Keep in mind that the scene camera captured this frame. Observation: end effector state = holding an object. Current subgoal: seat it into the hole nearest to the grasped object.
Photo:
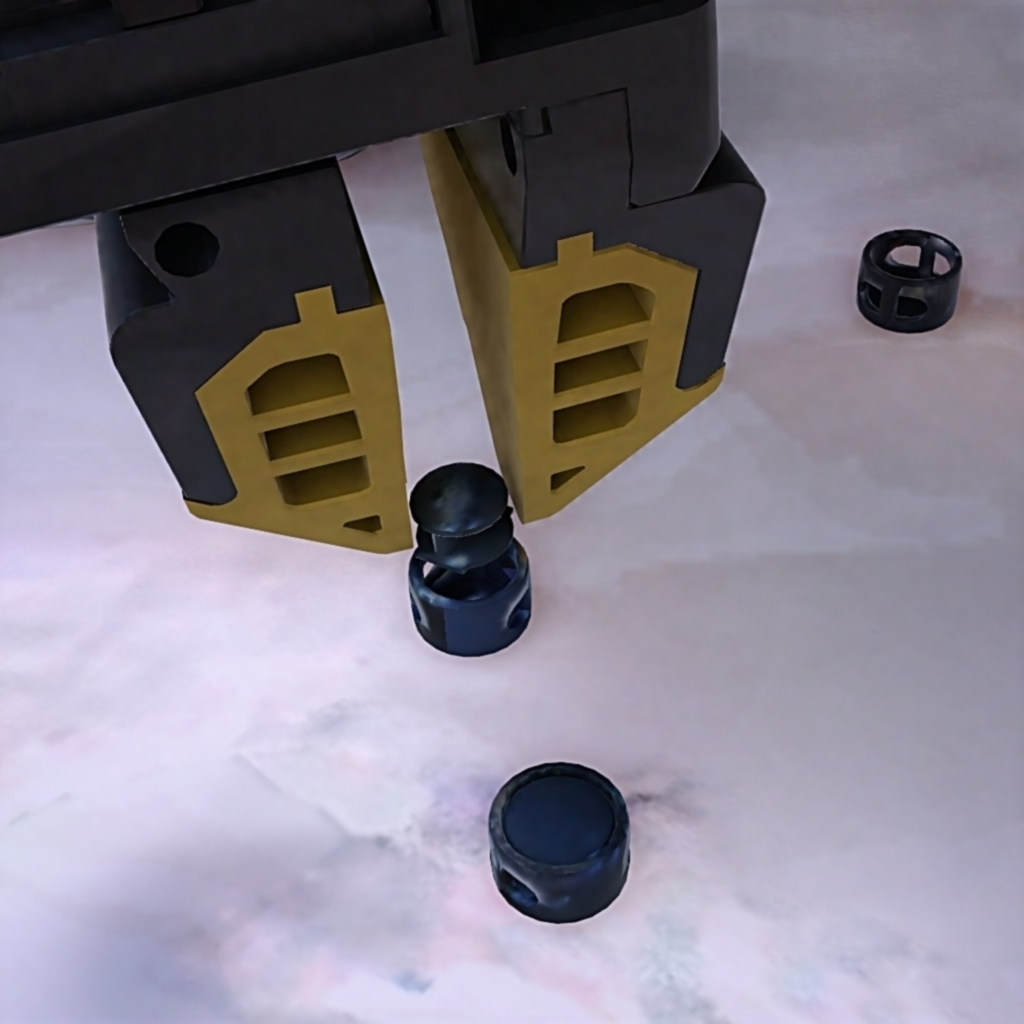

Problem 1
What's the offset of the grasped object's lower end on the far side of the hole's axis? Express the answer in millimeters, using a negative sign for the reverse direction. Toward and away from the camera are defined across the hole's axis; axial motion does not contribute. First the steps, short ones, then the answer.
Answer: Bottom at (465, 535), hole at (468, 562)
Gap along the axis ≈ 2.2 mm
Pushed straight in, it lands at (466, 547)
Its miss has a component of 15.9 px further from the camera
Scale that way ≈ 5.19 px/mm
Offset = 15.9 / 5.19 = 3.1 mm
Answer: 3.1
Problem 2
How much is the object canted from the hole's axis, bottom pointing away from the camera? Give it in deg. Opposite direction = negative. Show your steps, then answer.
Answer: If it were straight, the object would be seen about 46° from end-on
It's seen about 46° from end-on
Its tail end leans 46 - 46 = 0°
Answer: 0
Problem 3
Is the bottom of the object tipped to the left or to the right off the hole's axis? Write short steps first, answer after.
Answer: Bottom at (465, 535)
10 mm back along its center line: (455, 481)
If it were straight, that would be at (460, 479)
The difference has a component of 5.2 px to the left
At about 7.69 px/mm, that's 5.2 / 7.69 = 0.7 mm
Its tail end leans asin(0.7 / 10) = 4° that way, so its bottom points to the right
Answer: Right
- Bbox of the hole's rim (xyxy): [419, 528, 517, 598]
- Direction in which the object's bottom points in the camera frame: [0.11, 0.72, 0.69]
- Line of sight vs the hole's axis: 46°
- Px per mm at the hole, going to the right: 7.5
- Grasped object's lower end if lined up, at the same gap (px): (467, 551)
